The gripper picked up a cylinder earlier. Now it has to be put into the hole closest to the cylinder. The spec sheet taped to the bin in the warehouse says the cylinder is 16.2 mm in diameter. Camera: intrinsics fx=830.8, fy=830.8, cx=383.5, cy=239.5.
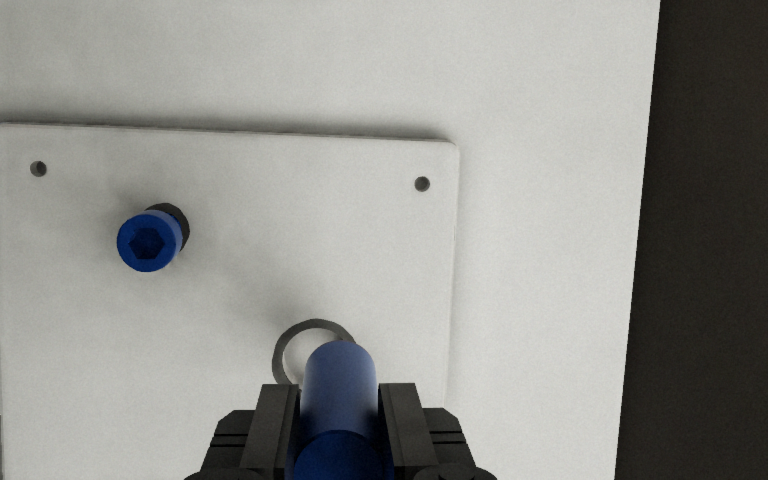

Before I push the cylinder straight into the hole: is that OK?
No. Move the cylinder 6 mm left and 3 mm farther from the camera. Then guide it straight in.
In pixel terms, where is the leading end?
(340, 373)
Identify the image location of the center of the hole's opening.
(316, 361)
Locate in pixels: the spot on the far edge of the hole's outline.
(315, 394)
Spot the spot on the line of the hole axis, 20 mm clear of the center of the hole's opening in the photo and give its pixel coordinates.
(314, 389)
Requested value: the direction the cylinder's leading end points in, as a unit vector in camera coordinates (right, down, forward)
[-0.04, -0.20, 0.98]
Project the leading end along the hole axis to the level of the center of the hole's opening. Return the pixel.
(340, 351)
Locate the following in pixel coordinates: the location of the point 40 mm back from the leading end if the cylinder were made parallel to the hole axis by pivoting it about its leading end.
(340, 445)
